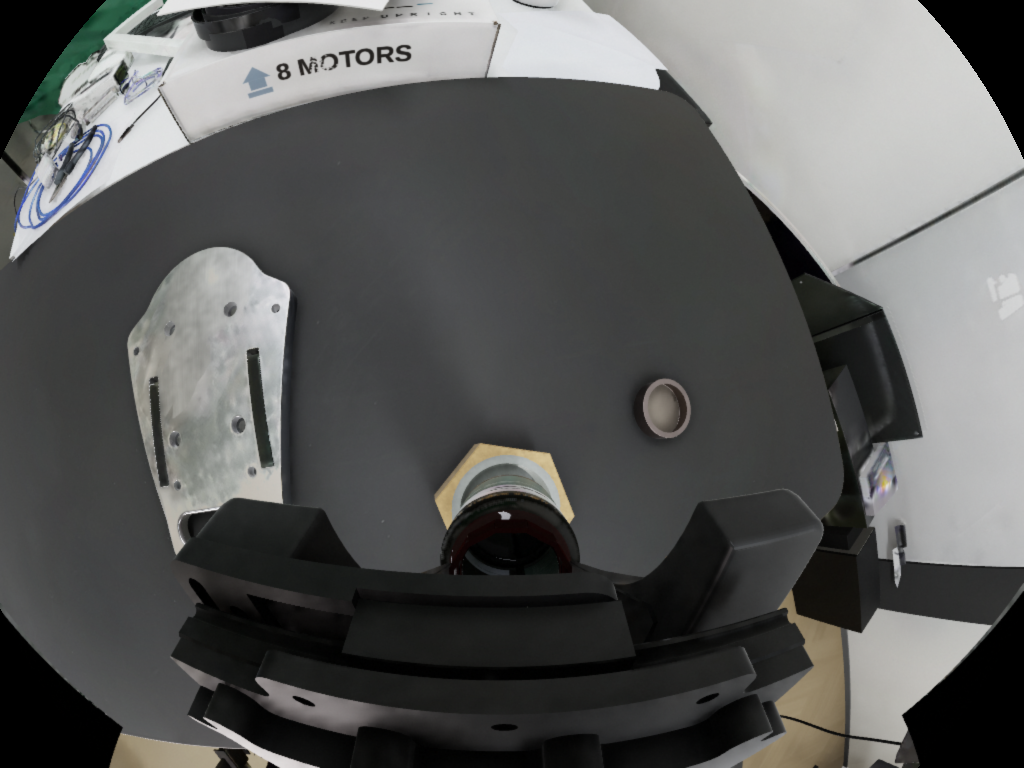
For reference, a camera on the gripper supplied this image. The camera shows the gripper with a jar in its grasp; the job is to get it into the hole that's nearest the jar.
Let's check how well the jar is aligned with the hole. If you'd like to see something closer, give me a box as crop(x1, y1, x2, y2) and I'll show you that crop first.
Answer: crop(400, 340, 650, 590)
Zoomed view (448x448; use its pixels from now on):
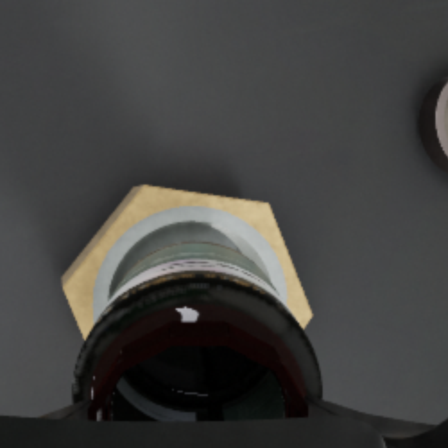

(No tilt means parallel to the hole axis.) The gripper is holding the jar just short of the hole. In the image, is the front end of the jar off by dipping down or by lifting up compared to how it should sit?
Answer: up

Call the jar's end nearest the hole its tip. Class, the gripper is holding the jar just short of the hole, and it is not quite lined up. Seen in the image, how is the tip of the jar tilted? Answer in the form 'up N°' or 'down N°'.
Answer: up 4°

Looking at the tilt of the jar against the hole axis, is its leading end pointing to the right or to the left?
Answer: Right

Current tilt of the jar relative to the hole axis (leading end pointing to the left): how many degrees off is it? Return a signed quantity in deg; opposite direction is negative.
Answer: -11

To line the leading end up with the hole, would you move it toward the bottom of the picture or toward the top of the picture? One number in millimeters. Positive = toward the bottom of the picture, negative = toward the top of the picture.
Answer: -3.8

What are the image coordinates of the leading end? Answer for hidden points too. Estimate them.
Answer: (195, 323)

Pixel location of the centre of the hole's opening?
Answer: (192, 304)

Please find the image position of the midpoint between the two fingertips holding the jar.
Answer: (193, 414)

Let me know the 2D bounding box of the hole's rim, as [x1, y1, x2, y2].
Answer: [108, 221, 273, 385]

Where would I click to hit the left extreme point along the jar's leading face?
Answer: (114, 321)

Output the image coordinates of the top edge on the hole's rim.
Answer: (192, 220)

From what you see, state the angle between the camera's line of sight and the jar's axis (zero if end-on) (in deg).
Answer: 13°

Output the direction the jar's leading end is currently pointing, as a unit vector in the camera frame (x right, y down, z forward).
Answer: [-0.01, 0.12, 0.99]

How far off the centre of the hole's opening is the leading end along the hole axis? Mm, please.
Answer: Hard to tell when looking along the axis: roughly 4 to 33 mm. A side view would help.

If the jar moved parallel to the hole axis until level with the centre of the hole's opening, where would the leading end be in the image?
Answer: (184, 314)
